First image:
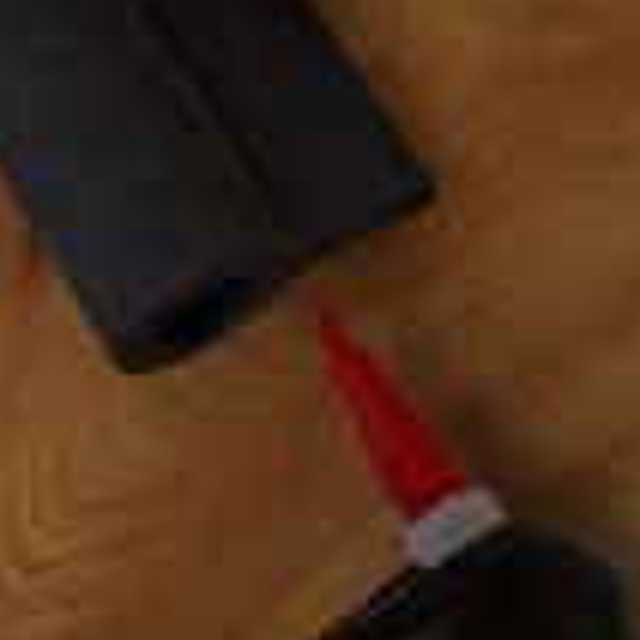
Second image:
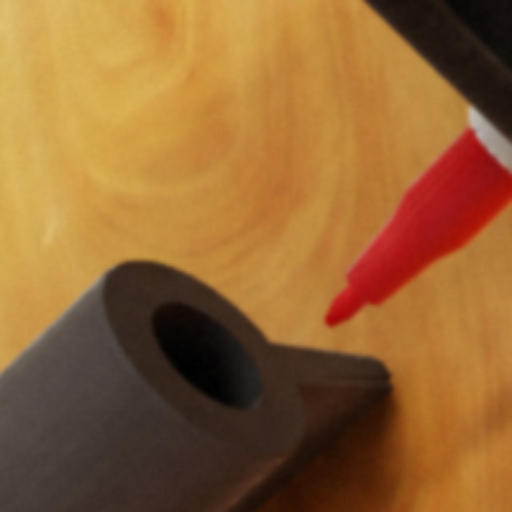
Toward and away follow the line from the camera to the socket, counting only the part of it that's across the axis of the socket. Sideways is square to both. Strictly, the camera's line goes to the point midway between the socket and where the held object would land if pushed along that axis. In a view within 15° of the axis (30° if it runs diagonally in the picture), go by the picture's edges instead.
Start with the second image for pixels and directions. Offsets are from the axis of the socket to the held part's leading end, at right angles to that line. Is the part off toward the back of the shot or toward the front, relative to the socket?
Toward the back
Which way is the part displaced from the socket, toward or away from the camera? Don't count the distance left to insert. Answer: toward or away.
away
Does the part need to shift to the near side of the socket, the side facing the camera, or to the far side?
near
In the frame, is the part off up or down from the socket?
down
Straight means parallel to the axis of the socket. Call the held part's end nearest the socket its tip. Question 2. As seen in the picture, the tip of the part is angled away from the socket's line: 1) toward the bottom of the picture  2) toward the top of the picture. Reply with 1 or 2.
1
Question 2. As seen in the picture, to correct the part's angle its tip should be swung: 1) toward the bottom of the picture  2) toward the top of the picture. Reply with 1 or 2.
2
